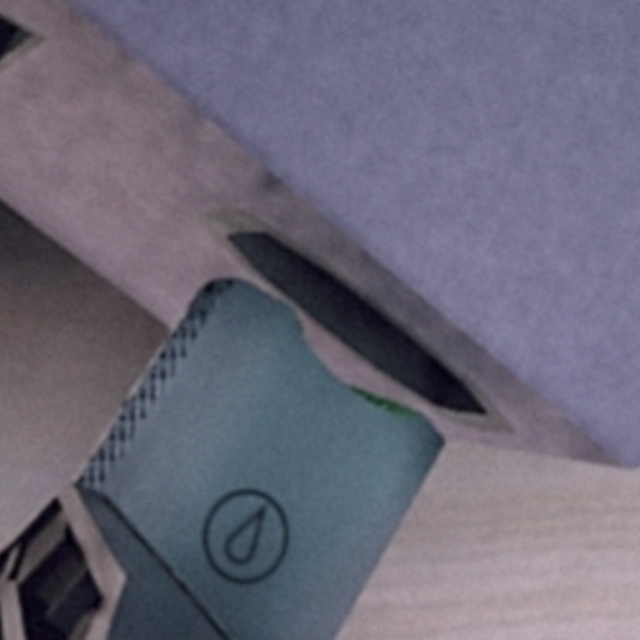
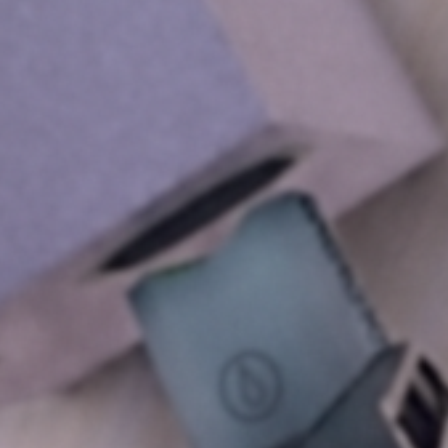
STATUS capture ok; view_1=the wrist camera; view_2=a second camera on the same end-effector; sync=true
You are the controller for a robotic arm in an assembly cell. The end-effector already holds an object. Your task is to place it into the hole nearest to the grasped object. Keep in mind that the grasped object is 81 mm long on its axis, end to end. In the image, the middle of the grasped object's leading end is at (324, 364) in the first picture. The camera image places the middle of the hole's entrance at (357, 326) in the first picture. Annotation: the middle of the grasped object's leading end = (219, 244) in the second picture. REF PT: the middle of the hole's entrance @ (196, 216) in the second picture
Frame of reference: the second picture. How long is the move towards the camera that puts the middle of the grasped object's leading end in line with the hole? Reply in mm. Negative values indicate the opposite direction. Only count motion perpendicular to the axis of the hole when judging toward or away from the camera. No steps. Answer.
+1.6
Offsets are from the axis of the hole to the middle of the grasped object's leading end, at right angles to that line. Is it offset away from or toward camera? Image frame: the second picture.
Away
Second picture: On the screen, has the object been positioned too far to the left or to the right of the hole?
It has been positioned too far to the right.
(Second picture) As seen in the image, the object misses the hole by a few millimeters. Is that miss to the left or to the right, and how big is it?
To the right, 0.8 mm
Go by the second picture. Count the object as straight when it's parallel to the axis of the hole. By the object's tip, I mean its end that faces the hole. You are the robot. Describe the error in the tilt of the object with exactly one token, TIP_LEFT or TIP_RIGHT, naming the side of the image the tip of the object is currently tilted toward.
TIP_RIGHT
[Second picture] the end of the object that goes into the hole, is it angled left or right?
right
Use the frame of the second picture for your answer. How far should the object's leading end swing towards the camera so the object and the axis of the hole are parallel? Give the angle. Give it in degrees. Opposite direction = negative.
+5
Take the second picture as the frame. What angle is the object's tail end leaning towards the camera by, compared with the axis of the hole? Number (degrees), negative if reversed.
+5
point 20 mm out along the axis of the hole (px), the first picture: (225, 528)
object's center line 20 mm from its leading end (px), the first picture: (200, 568)
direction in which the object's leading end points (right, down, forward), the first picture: [0.52, -0.84, 0.18]
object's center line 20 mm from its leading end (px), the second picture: (295, 403)
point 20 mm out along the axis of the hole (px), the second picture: (279, 373)
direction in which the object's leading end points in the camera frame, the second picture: [-0.44, -0.85, 0.28]
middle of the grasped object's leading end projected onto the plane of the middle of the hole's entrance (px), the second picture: (204, 215)
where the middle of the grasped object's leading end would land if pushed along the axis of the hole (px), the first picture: (348, 326)
